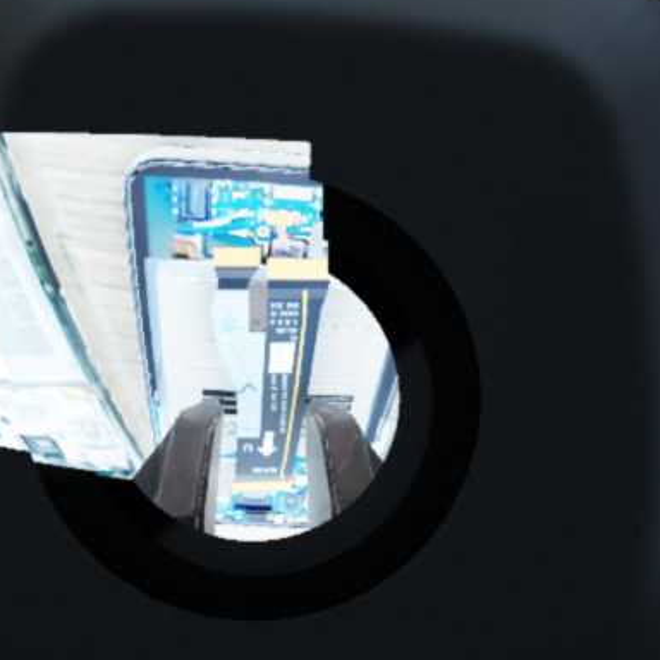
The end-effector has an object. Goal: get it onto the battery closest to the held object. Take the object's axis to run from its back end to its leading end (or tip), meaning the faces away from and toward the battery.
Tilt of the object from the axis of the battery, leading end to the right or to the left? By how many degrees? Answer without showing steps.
1° left
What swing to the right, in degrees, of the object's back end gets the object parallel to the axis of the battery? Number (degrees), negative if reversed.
-1
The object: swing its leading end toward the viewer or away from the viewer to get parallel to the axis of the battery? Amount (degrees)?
0°
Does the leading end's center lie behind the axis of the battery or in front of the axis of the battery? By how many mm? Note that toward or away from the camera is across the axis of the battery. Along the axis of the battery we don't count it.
4 mm in front
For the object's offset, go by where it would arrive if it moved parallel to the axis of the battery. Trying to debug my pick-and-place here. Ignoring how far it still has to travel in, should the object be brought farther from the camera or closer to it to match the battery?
Farther
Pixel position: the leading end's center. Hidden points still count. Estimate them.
(270, 398)
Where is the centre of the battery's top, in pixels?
(272, 380)
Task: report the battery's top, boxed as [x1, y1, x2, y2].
[153, 272, 405, 452]
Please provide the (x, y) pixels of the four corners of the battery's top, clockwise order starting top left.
(153, 272), (405, 285), (358, 452), (173, 445)
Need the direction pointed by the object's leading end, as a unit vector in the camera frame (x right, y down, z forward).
[-0.04, -0.51, 0.86]
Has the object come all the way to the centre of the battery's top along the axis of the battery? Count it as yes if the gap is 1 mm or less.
no
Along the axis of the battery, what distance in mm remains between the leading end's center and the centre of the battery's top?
10 mm
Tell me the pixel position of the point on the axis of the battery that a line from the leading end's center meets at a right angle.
(272, 409)
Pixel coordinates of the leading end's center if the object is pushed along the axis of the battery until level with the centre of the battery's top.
(271, 369)
